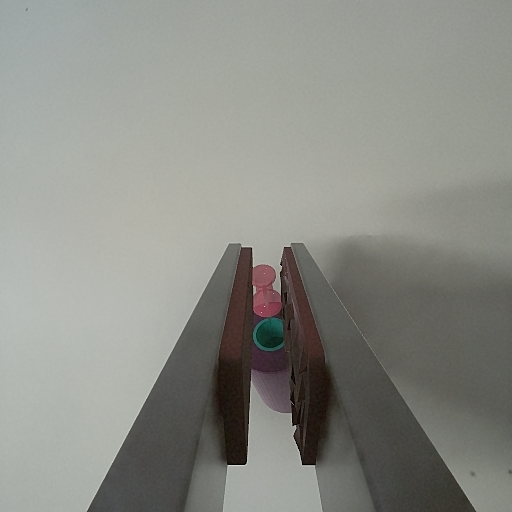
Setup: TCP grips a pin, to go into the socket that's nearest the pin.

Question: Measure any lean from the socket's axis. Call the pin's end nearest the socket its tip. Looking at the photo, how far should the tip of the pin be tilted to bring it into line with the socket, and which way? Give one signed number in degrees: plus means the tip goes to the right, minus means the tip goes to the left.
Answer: 5°

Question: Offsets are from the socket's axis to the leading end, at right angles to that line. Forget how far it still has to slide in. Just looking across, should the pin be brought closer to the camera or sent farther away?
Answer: closer

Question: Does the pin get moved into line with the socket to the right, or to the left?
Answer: left
